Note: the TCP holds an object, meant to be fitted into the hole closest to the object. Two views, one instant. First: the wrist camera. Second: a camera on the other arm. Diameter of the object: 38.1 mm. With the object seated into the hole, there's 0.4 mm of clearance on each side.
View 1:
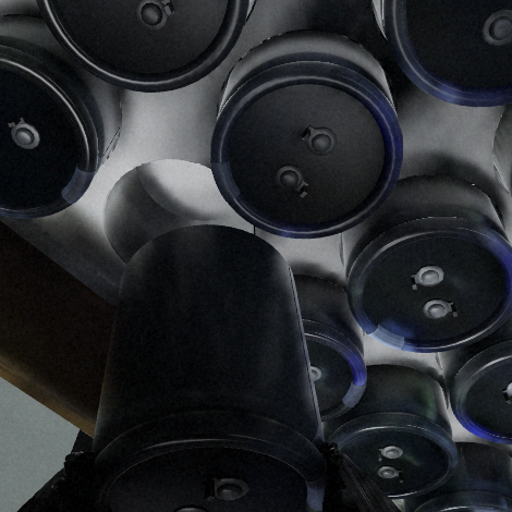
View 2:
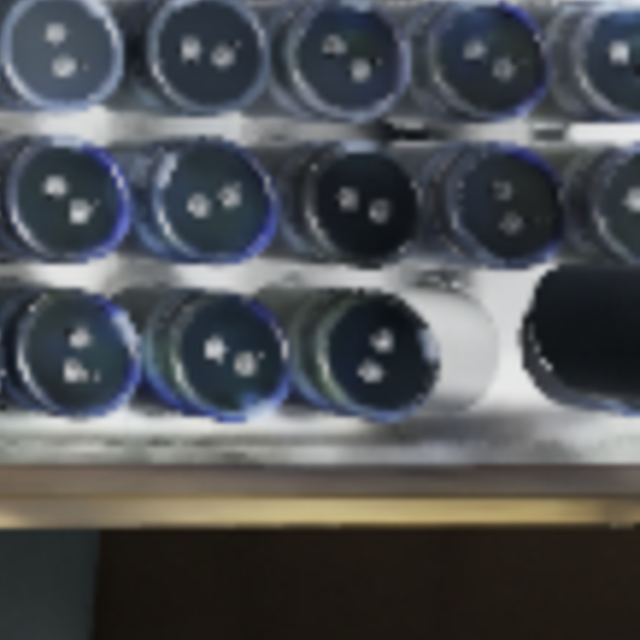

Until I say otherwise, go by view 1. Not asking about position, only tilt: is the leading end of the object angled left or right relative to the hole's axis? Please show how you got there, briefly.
Leading end at (208, 292)
30 mm back along its center line: (209, 402)
If it were straight, that would be at (184, 399)
The difference has a component of 24.2 px right
At about 5.54 px/mm, that's 24.2 / 5.54 = 4.4 mm
Its back end leans asin(4.4 / 30) = 8° that way, so its leading end points left
So: left
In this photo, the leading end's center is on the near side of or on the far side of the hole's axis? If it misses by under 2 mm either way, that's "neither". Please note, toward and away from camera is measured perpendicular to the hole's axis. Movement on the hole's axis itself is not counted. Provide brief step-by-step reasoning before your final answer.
View 1: leading end at (208, 292), hole at (178, 228)
View 2: leading end at (579, 329), hole at (438, 346)
Let g be the gap along the axis, d the offset away from view 1's camera, and s the offset to the right in view 1
s ≈ 10.8 mm
In view 1 it looks 11.4 mm out along the axis: 0.58 g + 0.81 d - 0.05 s = 11.4
In view 2 it looks -10.0 mm across the axis (down is positive): 0.79 d - 0.62 s = -10.0
Solving: g = 26.4 mm, d = -4.2 mm
So: near side
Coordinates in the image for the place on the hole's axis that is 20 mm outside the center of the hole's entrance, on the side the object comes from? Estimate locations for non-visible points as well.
(163, 276)
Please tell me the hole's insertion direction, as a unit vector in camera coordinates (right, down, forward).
[0.10, -0.59, 0.80]
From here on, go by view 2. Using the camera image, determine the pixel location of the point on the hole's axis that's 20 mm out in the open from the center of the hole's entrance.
(528, 358)
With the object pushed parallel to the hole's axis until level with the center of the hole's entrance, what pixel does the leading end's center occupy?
(457, 316)
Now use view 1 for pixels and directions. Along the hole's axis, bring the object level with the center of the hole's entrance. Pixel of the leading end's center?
(222, 226)
